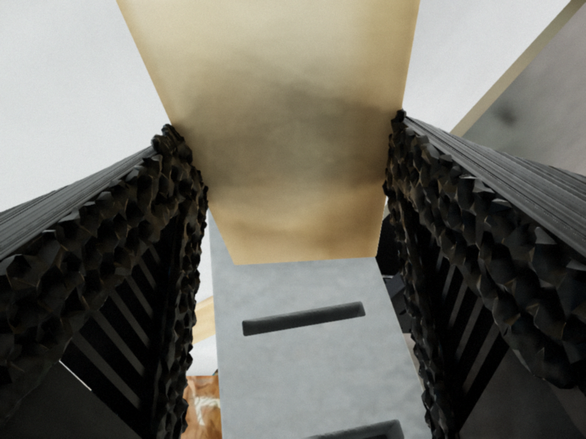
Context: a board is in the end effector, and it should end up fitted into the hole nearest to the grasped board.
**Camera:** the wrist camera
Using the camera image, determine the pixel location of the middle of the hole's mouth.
(304, 318)
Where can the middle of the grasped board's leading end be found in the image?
(304, 254)
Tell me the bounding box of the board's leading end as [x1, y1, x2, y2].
[233, 242, 376, 266]
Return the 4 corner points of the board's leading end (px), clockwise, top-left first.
(234, 251), (374, 242), (376, 257), (233, 266)
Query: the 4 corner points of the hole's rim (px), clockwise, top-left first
(241, 320), (361, 301), (366, 315), (243, 336)
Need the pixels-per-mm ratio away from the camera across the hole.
2.4
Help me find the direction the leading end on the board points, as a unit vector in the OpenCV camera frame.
[0.09, 0.55, 0.83]
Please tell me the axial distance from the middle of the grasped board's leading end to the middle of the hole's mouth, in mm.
34
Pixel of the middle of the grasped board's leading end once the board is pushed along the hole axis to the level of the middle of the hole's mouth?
(302, 301)
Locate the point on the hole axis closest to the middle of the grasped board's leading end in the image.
(306, 272)
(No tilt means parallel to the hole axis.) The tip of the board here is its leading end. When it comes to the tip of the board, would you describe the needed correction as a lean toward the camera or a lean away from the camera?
Toward
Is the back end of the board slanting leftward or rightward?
It slants leftward.
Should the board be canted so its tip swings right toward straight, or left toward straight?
Left
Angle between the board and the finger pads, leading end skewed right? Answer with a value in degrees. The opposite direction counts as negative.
0
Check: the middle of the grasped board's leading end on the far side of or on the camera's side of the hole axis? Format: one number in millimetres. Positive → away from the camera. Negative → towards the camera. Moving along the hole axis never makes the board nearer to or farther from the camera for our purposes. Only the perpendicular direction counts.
7
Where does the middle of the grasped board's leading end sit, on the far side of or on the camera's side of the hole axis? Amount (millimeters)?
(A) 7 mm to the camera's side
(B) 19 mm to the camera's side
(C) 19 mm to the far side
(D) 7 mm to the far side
D
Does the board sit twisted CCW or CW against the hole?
It sits twisted 9° CW.
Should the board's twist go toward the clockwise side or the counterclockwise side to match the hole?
counterclockwise
